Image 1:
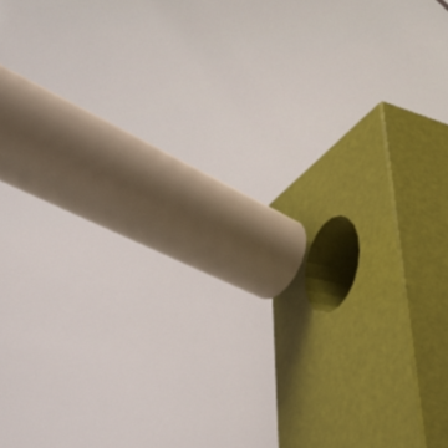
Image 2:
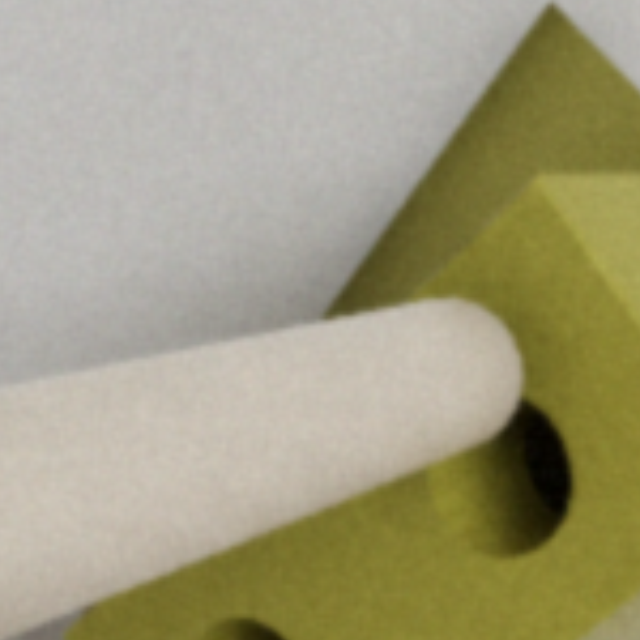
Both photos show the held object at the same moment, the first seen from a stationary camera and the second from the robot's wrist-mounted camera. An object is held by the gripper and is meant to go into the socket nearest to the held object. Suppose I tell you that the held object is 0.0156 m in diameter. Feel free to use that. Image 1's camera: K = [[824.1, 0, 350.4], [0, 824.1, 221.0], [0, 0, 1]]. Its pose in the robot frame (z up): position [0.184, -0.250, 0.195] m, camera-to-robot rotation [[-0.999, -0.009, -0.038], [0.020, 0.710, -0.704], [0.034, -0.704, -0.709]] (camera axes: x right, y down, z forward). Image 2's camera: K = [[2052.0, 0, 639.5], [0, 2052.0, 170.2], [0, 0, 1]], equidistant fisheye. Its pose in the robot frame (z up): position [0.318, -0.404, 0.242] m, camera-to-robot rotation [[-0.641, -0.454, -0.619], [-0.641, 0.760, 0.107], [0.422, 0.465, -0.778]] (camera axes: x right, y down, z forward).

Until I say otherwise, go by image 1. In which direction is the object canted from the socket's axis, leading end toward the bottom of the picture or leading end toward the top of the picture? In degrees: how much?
12 degrees down
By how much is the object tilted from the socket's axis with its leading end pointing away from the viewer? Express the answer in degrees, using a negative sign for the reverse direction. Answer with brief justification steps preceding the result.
If it were straight, the object would be seen about 62° from end-on
It's seen about 60° from end-on
Its tail end leans 62 - 60 = 2° toward the viewer, so its leading end points away from the viewer
Answer: 2
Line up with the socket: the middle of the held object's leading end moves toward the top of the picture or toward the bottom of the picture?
up
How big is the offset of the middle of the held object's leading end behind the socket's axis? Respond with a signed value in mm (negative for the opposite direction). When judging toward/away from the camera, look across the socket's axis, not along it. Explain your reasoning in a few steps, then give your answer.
Image 1: leading end at [278, 259], socket at [330, 264]
Image 2: leading end at [450, 373], socket at [498, 474]
Let g be the gap along the axis, d the offset away from image 1's camera, and s the offset downward in image 1
s ≈ 1.2 mm
In image 1 it looks 9.6 mm out along the axis: 0.86 g + 0.52 d = 9.6
In image 2 it looks -11.3 mm across the axis (down is positive): -0.99 d - 0.12 s = -11.3
Solving: g = 4.3 mm, d = 11.3 mm
Answer: 11.3
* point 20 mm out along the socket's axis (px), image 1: [229, 241]
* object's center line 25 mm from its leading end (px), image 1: [163, 203]
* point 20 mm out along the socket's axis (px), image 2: [389, 501]
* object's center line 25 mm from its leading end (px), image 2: [354, 403]
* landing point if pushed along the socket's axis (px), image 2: [473, 370]
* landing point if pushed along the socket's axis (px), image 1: [299, 264]
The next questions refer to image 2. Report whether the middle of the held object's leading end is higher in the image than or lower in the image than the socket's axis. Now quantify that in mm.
11.3 mm higher
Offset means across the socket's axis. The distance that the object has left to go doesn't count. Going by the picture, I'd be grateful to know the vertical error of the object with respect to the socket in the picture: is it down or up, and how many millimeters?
Up, 11.3 mm
